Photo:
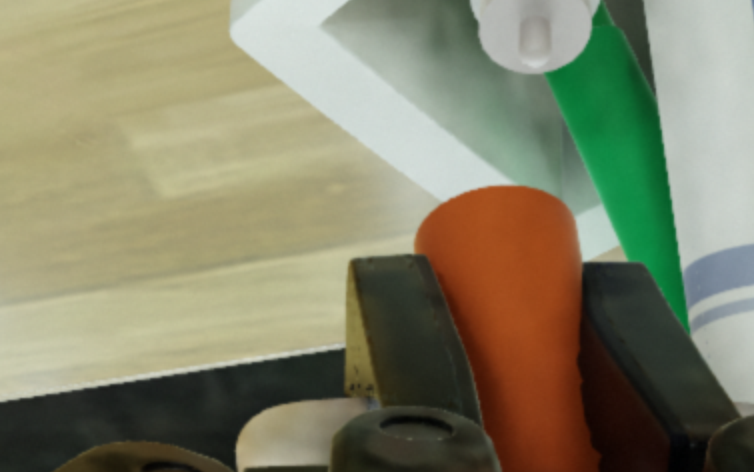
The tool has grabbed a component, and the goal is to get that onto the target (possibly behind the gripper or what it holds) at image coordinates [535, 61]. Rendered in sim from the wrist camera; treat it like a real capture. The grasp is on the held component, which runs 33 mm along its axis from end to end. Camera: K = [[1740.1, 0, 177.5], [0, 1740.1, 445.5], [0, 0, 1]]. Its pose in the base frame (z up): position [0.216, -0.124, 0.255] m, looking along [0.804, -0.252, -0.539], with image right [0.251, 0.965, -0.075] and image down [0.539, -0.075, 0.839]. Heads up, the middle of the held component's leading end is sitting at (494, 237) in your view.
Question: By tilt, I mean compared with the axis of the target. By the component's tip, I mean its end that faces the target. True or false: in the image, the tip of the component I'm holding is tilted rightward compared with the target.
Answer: False
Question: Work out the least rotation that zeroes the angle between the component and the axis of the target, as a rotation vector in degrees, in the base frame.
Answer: [5, -1, 0]
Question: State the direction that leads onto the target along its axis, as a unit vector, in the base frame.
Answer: [0.00, 0.00, -1.00]
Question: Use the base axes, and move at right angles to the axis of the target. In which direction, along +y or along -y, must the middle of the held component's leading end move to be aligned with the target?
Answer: +y
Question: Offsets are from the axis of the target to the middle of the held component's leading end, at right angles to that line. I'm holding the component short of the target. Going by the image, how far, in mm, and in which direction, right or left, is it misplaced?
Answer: 4.8 mm, left
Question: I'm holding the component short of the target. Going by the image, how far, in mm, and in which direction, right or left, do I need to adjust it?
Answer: 4.8 mm, right
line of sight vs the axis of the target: 44.9°
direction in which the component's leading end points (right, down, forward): [0.00, -0.84, 0.55]
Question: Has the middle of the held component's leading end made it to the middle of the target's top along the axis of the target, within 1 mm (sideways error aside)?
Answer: no
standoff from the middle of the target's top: 25.6 mm
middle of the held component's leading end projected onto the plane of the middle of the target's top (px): (489, 51)
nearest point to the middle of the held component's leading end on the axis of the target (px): (544, 247)
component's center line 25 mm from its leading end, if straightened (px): (500, 451)
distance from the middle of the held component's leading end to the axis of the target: 5.2 mm
